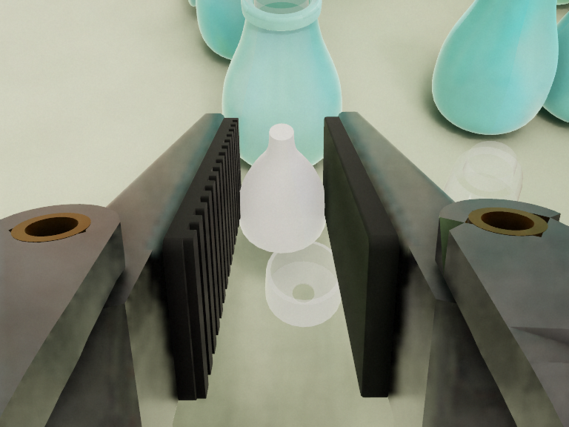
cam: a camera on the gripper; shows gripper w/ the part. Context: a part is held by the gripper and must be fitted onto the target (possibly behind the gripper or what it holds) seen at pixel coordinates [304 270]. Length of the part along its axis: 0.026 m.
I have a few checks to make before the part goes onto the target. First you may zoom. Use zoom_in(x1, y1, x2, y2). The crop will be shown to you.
zoom_in(90, 40, 380, 330)
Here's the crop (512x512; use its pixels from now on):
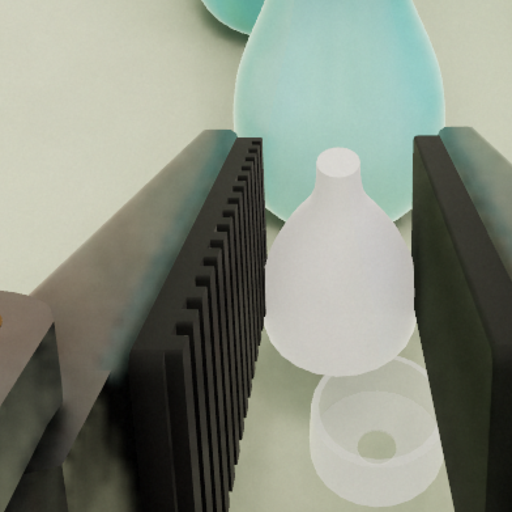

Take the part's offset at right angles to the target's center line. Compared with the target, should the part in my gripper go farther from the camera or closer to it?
It should go closer to the camera.
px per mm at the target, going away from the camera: 6.0
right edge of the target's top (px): (447, 408)
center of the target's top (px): (378, 406)
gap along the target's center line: 18.1 mm
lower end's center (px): (339, 313)
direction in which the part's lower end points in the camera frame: [0.00, 0.62, 0.78]
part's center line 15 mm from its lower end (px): (339, 233)
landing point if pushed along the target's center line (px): (340, 393)

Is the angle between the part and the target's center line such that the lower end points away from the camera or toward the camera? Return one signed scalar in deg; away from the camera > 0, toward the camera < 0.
1

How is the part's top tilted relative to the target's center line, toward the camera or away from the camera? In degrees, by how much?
1° toward

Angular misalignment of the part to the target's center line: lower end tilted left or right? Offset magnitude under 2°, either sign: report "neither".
neither
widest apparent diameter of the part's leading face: 155 px
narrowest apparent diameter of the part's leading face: 122 px
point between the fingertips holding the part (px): (338, 221)

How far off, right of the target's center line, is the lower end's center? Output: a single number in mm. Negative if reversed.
-5.5

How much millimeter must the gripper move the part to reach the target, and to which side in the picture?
5.5 mm to the right
